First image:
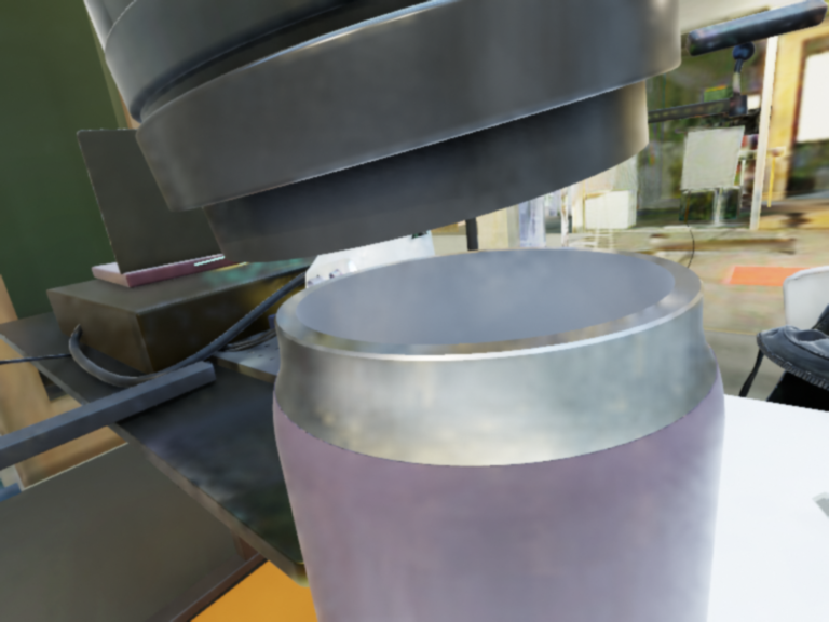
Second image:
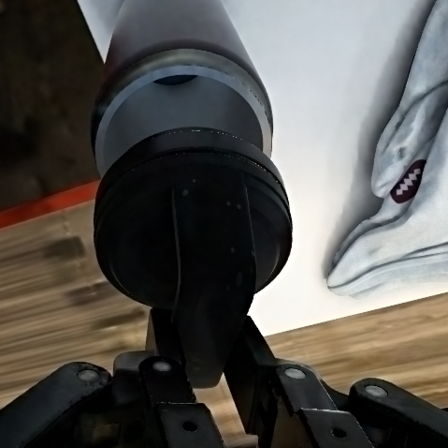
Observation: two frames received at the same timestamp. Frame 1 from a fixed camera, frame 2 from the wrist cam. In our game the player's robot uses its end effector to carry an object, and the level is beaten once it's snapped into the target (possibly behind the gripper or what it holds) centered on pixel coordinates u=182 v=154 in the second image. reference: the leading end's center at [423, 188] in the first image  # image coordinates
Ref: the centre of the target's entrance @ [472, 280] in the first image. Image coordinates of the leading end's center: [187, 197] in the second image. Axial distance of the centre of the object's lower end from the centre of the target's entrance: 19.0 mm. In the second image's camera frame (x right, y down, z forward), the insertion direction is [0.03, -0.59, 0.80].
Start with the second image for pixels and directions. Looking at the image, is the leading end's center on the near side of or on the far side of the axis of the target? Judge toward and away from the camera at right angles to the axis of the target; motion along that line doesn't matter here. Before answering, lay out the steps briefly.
The second image: leading end at [187, 197], target at [182, 154]
The first image: leading end at [423, 188], target at [472, 280]
Let g be the gap along the axis, d the offset away from the second image's camera, and s the offset to the right in the second image
s ≈ 0.5 mm
In the second image it looks 17.9 mm out along the axis: 0.44 g + 0.9 d = 17.9
In the first image it looks 16.8 mm out along the axis: 0.97 g - 0.16 d - 0.16 s = 16.8
Solving: g = 19.1 mm, d = 10.5 mm
=> far side
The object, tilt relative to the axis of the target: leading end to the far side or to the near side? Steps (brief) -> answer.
Leading end at [187, 197]
50 mm back along its center line: [196, 290]
If it were straight, that would be at [195, 272]
The difference has a component of 19.8 px to the far side
At about 2.19 px/mm, that's 19.8 / 2.19 = 9.0 mm
Its back end leans asin(9.0 / 50) = 10° that way, so its leading end points to the near side
=> near side
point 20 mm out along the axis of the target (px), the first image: [464, 177]
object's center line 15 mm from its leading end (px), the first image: [400, 96]
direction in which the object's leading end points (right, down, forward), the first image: [0.26, 0.89, 0.37]
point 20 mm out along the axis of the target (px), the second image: [184, 176]
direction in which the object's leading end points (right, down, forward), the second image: [0.01, -0.73, 0.68]
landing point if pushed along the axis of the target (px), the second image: [185, 175]
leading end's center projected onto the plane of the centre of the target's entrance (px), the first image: [434, 293]
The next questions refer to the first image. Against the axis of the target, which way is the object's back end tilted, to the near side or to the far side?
near side
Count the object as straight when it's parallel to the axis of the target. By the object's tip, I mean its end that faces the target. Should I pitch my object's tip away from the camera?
No.
